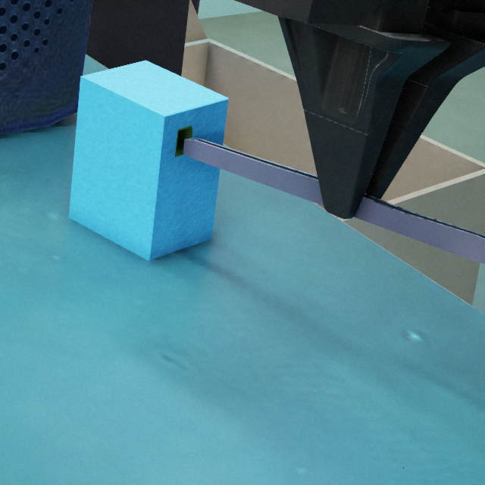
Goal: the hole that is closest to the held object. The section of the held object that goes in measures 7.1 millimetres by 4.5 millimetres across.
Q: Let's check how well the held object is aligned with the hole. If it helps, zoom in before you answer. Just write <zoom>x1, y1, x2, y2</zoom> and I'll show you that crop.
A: <zoom>140, 100, 240, 200</zoom>
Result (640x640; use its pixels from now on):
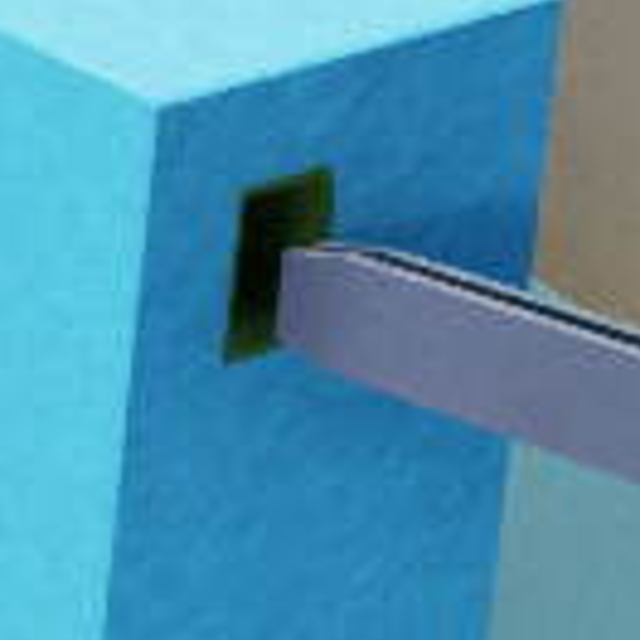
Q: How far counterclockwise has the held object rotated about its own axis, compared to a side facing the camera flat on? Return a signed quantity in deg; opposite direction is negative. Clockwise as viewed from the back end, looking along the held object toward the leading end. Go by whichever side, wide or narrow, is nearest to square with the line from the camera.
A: +21.3
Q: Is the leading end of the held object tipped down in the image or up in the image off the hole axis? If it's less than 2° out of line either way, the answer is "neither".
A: down
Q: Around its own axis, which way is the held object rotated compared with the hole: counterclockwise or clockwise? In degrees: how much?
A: clockwise, 4.3°
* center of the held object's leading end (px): [303, 289]
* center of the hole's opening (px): [280, 263]
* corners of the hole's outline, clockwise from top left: [245, 198], [332, 173], [314, 327], [228, 353]
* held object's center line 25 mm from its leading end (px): [627, 405]
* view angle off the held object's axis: 50.3°
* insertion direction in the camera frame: [-0.72, -0.37, 0.58]
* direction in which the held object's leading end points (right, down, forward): [-0.74, -0.29, 0.60]
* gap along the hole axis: 2.5 mm
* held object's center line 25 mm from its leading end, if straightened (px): [618, 442]
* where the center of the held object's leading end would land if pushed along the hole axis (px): [272, 274]
